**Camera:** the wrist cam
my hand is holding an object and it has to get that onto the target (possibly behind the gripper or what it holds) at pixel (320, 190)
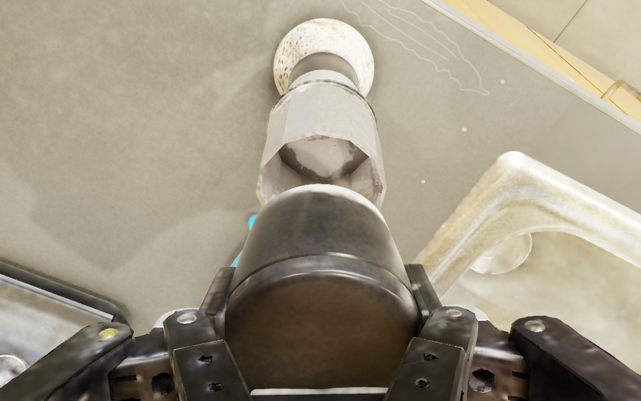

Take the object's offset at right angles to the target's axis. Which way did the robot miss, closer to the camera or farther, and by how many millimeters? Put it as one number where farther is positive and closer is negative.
+11.0 mm

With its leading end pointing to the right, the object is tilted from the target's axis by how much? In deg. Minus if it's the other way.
-1.3

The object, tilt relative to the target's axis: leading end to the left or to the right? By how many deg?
Left, 1.3 degrees

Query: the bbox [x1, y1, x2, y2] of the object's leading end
[249, 182, 388, 294]

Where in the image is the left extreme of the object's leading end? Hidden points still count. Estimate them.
[249, 240]

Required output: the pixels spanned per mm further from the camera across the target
2.3

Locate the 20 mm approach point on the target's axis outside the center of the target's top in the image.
[319, 219]

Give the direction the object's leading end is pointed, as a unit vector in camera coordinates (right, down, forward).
[0.00, -0.54, 0.84]

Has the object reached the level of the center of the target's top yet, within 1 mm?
No

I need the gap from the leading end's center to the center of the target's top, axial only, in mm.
18.2 mm

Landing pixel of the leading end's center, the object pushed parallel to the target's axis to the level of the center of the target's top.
[320, 214]
